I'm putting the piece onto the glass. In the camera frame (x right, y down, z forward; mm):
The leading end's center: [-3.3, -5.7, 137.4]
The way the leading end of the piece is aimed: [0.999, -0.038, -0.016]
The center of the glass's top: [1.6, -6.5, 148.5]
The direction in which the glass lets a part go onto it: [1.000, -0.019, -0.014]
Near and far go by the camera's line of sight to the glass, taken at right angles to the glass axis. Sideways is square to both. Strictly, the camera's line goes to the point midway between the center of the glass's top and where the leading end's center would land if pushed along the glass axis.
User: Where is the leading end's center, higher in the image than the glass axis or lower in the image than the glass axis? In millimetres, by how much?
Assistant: lower, 0.3 mm
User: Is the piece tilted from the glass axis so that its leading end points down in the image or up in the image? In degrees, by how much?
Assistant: up, 1 degree
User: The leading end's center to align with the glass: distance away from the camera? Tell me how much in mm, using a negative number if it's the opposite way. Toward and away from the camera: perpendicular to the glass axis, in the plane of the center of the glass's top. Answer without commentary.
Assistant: 11.2
